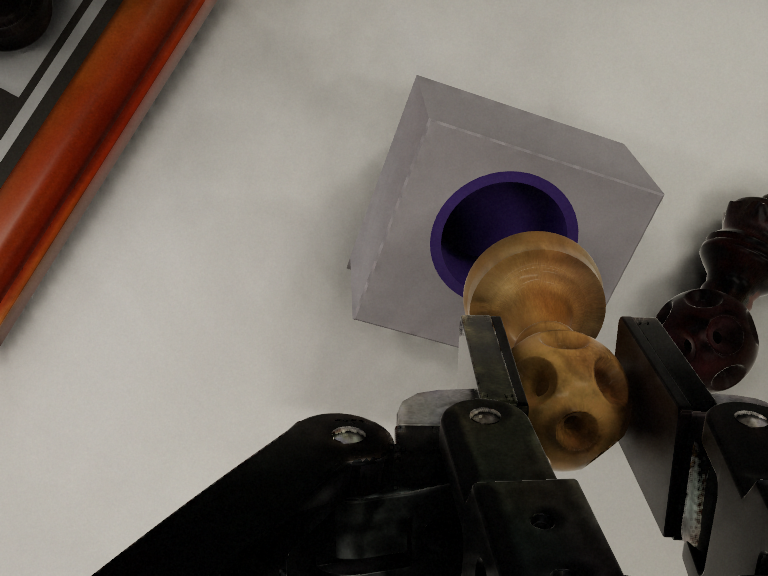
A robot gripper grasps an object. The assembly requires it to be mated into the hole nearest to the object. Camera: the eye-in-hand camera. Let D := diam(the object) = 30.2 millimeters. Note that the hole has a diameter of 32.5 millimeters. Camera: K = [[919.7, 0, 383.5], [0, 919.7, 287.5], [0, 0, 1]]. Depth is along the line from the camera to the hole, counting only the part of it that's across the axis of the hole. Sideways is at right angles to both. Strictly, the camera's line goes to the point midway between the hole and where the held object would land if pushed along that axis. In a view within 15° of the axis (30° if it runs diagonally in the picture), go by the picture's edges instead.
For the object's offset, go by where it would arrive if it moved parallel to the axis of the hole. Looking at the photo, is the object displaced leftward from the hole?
No
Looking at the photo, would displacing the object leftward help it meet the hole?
Yes
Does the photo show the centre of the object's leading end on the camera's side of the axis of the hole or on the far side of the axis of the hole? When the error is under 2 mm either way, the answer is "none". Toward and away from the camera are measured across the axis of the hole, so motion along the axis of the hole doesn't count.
camera's side
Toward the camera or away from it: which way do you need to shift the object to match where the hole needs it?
Away
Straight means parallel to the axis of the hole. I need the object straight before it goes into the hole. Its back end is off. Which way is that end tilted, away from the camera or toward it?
Toward the camera.
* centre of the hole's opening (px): (504, 241)
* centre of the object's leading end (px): (531, 293)
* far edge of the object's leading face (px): (552, 349)
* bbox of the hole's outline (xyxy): [441, 182, 567, 296]
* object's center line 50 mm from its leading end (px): (570, 419)
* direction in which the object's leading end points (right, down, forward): [0.01, -0.42, 0.91]
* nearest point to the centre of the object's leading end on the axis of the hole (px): (530, 311)
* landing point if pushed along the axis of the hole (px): (505, 224)
